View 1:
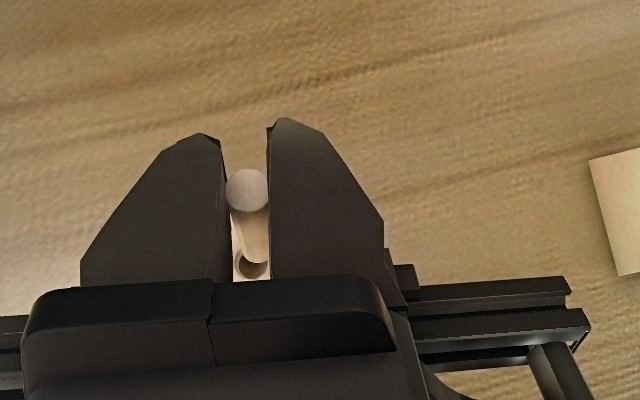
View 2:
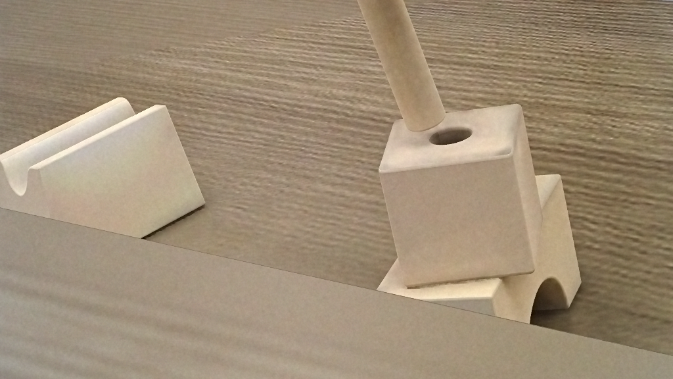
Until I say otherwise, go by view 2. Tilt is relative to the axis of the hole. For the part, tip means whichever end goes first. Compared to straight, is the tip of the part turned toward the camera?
No

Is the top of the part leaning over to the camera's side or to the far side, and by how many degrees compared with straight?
To the camera's side, 6.2 degrees.

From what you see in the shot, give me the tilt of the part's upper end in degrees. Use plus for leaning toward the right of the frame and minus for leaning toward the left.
-7.5°

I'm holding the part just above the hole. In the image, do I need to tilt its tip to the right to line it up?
No

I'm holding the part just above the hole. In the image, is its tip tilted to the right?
Yes

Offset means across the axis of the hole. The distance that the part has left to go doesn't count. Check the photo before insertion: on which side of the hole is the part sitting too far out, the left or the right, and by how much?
The left, 5 mm
